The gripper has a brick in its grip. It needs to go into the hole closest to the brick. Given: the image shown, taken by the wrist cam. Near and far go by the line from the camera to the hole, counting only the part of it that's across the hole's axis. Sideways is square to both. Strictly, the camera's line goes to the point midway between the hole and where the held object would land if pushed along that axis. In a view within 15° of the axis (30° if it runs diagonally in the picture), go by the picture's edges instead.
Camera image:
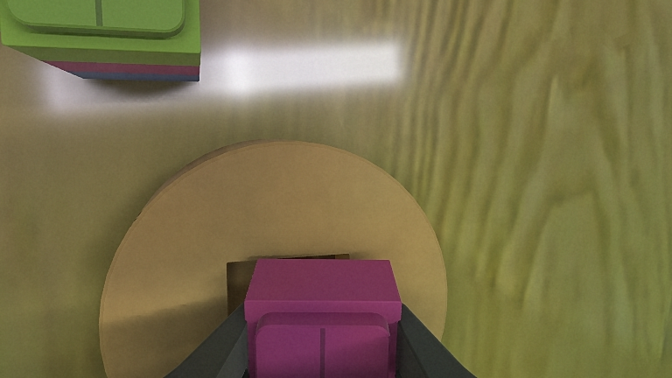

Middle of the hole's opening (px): (290, 317)
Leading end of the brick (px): (323, 317)
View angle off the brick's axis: 32°
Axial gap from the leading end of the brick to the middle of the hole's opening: 10 mm
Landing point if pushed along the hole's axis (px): (314, 303)
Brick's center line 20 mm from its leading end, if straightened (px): (346, 353)
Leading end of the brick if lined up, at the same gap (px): (297, 332)
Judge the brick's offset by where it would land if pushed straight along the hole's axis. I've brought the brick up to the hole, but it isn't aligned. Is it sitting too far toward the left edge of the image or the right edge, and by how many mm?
The right edge, 7 mm
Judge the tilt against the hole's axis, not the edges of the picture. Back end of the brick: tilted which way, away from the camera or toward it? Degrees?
Away from the camera, 2°
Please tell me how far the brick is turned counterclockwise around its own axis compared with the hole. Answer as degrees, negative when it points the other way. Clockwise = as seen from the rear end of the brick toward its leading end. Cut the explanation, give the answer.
1
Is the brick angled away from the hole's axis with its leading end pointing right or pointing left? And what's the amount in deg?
Right, 18°
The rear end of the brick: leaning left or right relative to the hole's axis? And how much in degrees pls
Left, 18°
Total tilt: 18°
